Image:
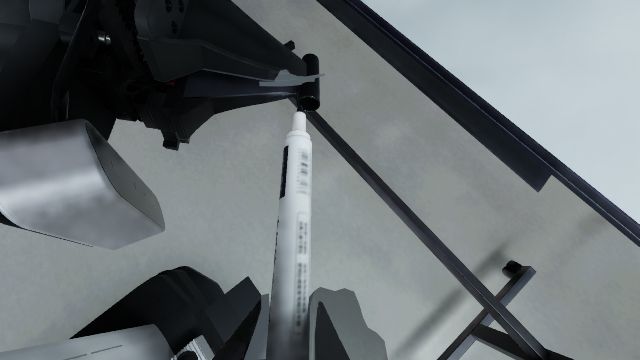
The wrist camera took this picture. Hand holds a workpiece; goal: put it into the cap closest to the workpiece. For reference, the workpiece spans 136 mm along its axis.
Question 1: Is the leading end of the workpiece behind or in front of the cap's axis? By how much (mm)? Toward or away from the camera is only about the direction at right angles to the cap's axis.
in front, 2.0 mm
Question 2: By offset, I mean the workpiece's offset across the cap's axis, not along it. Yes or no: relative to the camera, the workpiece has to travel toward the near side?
No
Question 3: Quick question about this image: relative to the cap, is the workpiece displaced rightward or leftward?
It's displaced leftward.
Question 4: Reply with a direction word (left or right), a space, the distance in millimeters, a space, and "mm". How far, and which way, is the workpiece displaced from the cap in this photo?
left 4.8 mm
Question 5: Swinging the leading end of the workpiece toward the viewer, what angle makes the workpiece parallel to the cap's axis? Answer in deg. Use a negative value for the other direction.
+3
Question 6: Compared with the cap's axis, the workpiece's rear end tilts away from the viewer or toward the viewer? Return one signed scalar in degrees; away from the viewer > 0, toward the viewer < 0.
-3
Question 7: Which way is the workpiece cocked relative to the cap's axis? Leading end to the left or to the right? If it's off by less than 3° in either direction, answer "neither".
neither
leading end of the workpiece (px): [300, 105]
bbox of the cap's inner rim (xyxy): [298, 97, 318, 110]
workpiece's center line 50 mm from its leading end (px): [296, 182]
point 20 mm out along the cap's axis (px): [307, 132]
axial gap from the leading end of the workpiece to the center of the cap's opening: 3.3 mm
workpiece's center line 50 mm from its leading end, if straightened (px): [295, 184]
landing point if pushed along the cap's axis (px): [300, 101]
